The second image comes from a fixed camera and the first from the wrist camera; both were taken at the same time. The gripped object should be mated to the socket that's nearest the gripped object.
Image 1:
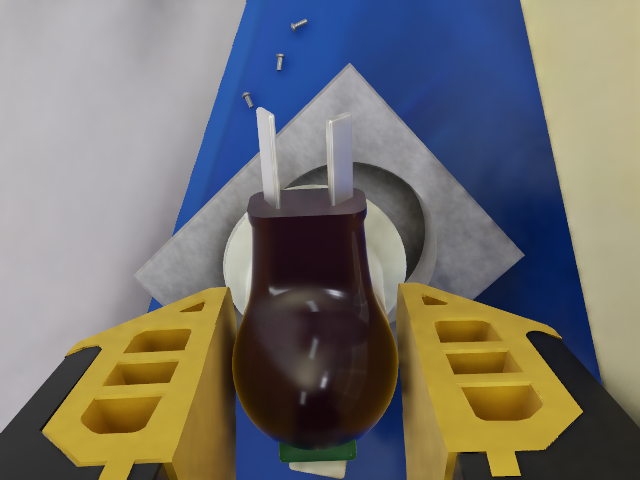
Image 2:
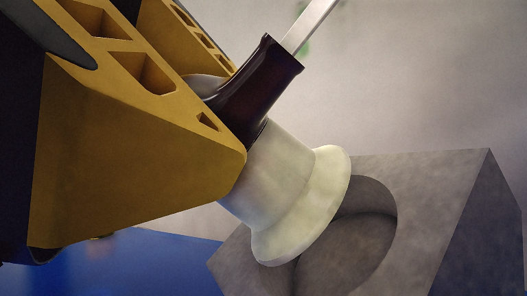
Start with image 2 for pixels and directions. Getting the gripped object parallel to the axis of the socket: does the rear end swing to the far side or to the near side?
Near side
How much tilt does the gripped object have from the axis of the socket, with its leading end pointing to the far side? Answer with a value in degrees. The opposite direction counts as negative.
-4.3
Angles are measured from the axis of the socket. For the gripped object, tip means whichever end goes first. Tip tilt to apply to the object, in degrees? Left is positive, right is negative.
+11.9°
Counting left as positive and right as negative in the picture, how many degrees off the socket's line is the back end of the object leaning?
11.9°
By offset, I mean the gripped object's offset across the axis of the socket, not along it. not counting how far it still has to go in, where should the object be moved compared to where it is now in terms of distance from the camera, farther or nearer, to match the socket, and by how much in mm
nearer, 10 mm
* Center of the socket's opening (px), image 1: (348, 250)
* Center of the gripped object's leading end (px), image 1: (314, 268)
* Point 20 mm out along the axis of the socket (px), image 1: (351, 271)
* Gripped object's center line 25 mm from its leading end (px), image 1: (315, 319)
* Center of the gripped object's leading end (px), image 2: (298, 201)
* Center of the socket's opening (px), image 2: (317, 227)
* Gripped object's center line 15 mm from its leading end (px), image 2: (266, 176)
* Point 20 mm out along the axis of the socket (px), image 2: (281, 183)
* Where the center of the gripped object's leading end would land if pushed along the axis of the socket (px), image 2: (308, 213)
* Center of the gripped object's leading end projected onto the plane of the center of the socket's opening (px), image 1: (315, 261)
